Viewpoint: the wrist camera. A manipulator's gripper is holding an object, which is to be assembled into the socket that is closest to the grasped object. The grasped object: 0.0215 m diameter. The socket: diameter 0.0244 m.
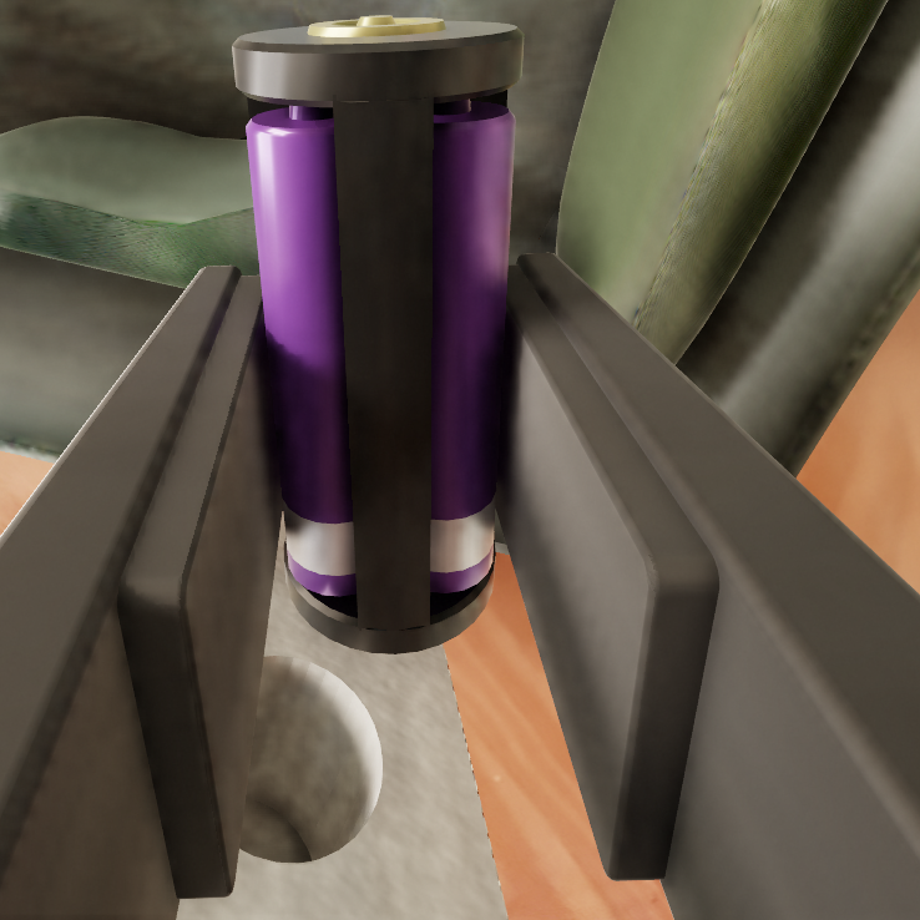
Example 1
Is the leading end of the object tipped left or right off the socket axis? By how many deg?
right, 17°
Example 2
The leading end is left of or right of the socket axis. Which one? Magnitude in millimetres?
right, 4 mm
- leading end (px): (389, 566)
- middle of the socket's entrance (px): (286, 746)
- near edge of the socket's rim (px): (244, 851)
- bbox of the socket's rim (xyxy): [184, 655, 382, 863]
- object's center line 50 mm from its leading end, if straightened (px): (574, 96)
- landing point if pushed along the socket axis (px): (315, 756)
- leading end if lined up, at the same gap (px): (355, 555)
